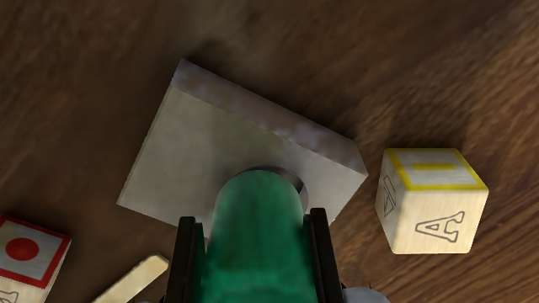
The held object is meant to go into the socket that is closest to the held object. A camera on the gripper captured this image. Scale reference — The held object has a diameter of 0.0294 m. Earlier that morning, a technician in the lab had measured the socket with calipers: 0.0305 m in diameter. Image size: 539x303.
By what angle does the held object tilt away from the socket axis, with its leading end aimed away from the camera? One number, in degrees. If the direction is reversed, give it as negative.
9.2
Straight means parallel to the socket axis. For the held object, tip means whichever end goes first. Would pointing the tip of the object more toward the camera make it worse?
No
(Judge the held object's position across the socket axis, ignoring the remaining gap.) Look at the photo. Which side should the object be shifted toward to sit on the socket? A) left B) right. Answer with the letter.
B
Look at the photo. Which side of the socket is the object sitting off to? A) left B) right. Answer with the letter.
A
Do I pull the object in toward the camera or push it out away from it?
Push it out away from the camera, 2 mm.
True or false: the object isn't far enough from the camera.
True
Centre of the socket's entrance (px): x=265, y=201
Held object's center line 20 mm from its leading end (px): x=258, y=241
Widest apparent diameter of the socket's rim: 86 px
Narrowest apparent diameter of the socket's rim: 69 px
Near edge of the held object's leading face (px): x=256, y=168
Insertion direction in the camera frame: [-0.03, -0.51, 0.86]
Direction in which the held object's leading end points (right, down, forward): [-0.03, -0.36, 0.93]
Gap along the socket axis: 6 mm
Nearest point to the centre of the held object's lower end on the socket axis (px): x=265, y=212
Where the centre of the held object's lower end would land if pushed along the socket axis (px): x=258, y=198
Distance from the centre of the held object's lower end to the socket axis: 3 mm
